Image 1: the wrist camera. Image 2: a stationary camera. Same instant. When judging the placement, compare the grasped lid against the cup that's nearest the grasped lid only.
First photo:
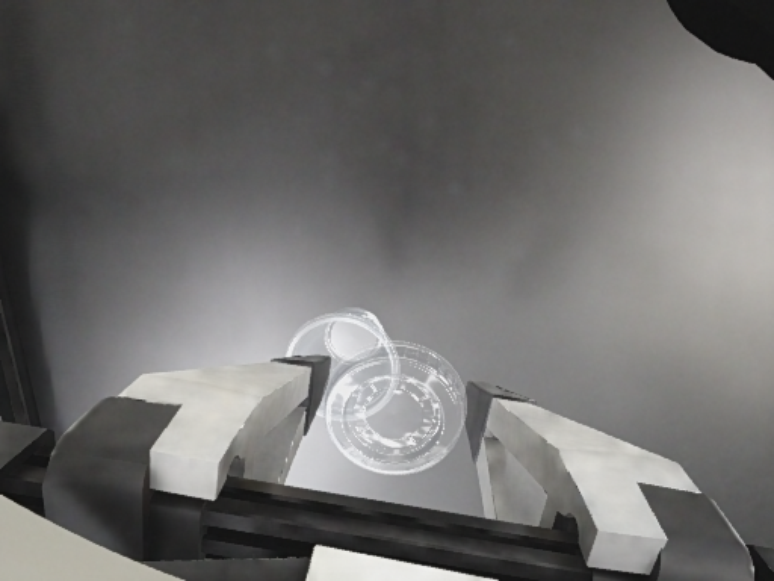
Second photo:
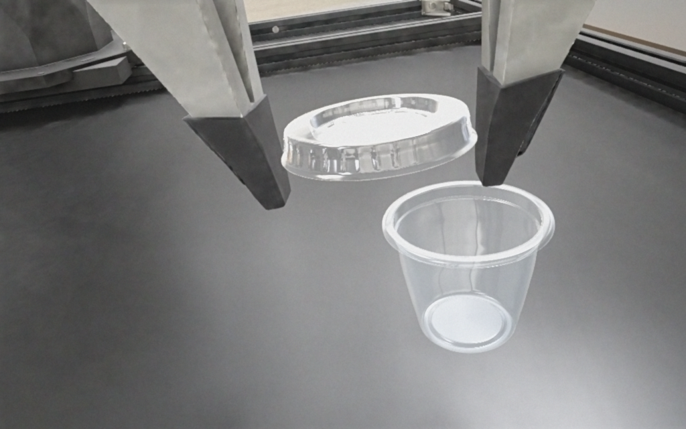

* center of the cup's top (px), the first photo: (341, 370)
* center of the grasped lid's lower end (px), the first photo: (394, 406)
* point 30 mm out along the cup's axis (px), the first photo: (326, 410)
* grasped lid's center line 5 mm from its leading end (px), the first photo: (393, 415)
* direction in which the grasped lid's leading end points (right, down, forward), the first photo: [0.06, -0.34, 0.94]
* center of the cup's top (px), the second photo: (465, 215)
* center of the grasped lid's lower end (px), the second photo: (377, 144)
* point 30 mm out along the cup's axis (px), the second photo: (463, 103)
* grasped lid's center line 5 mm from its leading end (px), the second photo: (375, 124)
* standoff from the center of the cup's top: 22.2 mm
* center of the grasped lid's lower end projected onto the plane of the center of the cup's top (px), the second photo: (385, 224)
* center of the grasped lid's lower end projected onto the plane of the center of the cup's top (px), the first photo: (397, 377)

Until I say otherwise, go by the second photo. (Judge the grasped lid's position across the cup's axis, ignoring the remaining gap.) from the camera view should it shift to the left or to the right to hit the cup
to the right

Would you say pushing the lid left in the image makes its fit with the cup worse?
Yes

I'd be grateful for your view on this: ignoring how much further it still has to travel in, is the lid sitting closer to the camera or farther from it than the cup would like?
closer

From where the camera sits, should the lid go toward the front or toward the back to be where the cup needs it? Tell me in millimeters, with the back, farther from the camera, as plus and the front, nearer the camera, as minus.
+2.4 mm

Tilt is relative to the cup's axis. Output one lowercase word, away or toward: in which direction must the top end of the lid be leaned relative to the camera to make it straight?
toward

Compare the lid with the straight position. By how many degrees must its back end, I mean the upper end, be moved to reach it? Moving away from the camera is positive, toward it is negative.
-4°

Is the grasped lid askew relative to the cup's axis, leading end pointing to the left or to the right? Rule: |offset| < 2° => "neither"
neither

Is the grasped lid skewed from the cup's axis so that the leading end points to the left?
no
